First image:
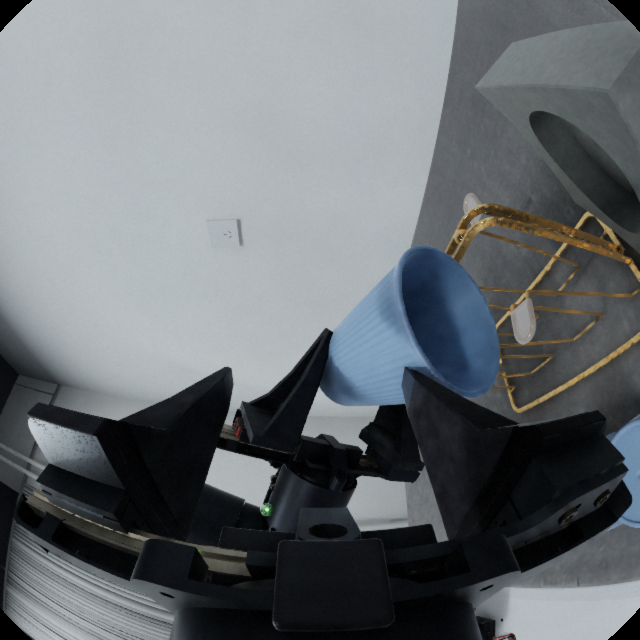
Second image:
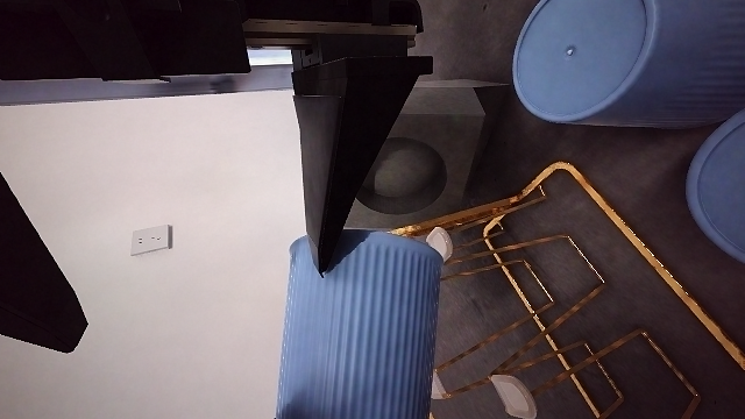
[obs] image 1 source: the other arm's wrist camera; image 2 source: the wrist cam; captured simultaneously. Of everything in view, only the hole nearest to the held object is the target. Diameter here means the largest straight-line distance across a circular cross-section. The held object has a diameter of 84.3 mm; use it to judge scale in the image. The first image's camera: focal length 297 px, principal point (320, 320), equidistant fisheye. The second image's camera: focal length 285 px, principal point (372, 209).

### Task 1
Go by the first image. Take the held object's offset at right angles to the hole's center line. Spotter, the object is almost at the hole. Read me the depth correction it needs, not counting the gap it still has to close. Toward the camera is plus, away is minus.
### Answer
-37.6 mm
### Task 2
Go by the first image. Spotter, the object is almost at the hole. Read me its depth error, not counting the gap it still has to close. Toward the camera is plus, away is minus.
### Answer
+37.6 mm
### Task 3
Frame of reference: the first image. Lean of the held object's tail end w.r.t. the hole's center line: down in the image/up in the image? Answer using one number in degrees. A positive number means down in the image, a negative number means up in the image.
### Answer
-11
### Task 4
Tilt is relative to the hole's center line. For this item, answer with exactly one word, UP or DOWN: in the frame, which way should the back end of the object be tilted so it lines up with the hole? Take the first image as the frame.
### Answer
DOWN
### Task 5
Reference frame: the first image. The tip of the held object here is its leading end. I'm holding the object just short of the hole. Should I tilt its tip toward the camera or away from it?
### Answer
Away from the camera.
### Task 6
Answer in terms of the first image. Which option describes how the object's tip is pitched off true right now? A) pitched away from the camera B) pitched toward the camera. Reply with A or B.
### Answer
B
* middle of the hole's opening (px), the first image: (587, 171)
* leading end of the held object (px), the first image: (458, 315)
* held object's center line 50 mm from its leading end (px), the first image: (395, 347)
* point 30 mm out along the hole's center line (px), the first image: (556, 206)
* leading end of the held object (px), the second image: (366, 260)
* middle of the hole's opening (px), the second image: (396, 180)
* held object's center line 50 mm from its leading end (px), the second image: (357, 361)
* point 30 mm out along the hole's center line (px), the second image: (397, 203)
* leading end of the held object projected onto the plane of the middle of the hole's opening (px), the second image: (375, 149)
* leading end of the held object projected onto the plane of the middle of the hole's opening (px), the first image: (608, 162)
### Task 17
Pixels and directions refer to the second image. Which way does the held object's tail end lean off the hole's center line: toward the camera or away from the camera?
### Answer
away
